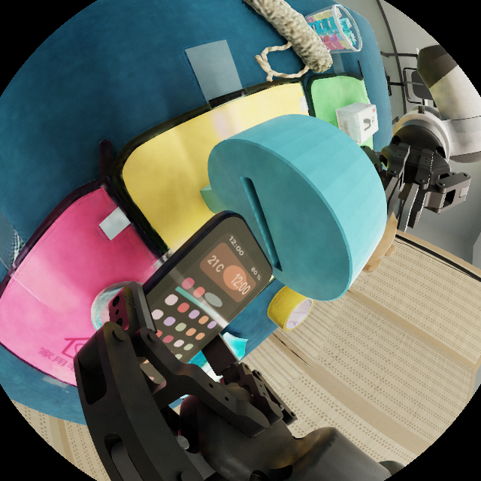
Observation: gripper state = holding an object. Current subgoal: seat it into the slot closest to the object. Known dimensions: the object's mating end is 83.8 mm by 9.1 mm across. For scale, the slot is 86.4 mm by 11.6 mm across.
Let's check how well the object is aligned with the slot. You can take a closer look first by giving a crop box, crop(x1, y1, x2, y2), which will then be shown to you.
crop(50, 100, 330, 380)
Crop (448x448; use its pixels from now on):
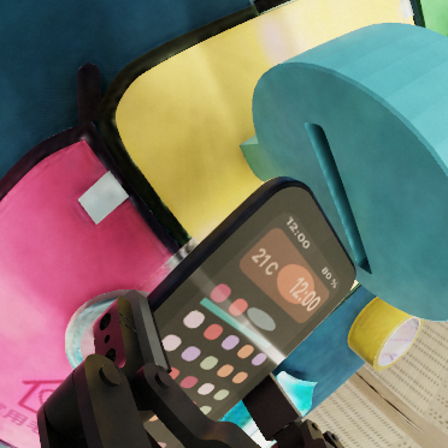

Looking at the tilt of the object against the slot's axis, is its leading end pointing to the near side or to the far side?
Near side

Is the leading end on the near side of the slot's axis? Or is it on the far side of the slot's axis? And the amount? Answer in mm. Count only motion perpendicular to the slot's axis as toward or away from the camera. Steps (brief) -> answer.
Leading end at (332, 229), slot at (344, 211)
Gap along the axis ≈ 5.8 mm
Pushed straight in, it lands at (341, 222)
Its miss has a component of 9.8 px to the far side
Scale that way ≈ 0.83 px/mm
Offset = 9.8 / 0.83 = 11.8 mm
Answer: 11.8 mm to the far side

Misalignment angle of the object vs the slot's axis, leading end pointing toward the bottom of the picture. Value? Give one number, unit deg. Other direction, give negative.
-6
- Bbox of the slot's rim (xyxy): [302, 121, 372, 275]
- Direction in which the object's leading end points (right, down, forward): [0.69, -0.69, 0.21]
